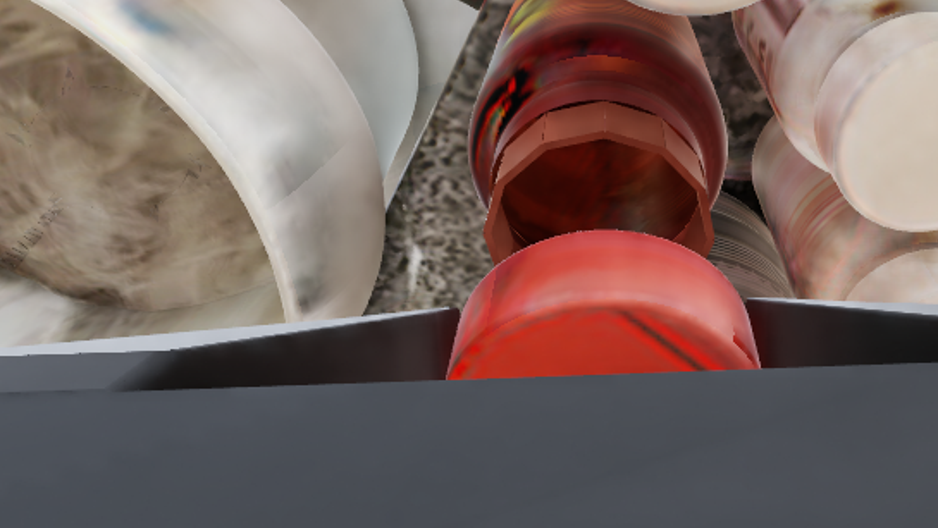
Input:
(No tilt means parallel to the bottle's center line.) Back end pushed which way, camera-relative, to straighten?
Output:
Toward the camera.
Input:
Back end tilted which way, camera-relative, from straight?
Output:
Away from the camera.
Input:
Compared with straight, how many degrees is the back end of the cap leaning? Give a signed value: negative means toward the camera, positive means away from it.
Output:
+3.4°
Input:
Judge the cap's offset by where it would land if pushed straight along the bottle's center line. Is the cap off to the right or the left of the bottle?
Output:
It's off to the right.
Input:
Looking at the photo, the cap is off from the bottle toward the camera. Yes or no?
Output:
No
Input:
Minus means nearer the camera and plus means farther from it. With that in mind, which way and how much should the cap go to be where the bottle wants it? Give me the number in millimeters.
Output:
-8.1 mm
